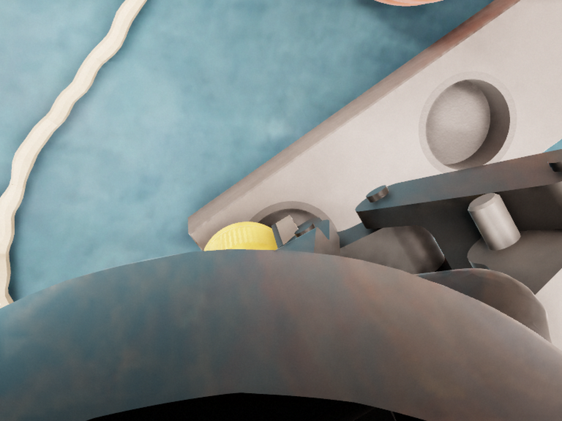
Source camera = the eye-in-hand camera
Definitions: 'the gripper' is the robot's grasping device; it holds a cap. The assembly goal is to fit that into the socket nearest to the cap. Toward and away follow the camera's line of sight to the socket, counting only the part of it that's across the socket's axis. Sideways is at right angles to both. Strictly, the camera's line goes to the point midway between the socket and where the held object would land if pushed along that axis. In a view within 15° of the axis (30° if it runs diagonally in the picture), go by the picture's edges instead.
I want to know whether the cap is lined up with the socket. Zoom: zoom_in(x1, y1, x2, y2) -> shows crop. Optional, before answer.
zoom_in(160, 100, 450, 390)
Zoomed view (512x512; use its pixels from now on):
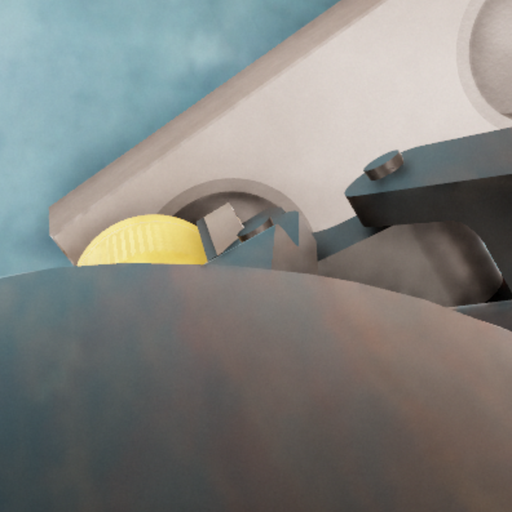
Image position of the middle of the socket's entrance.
(228, 268)
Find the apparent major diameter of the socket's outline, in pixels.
160 px
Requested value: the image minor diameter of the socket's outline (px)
147 px
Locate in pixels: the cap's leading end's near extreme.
(119, 221)
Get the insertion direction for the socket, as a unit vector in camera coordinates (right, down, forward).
[-0.17, -0.25, 0.95]
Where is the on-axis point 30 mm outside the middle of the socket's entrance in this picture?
(263, 329)
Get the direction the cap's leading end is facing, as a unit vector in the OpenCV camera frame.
[-0.12, -0.26, 0.96]
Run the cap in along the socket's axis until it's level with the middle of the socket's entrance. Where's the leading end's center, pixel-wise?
(149, 283)
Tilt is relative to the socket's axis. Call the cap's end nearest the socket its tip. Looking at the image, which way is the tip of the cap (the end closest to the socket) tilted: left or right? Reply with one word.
right
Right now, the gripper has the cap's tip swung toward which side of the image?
Right
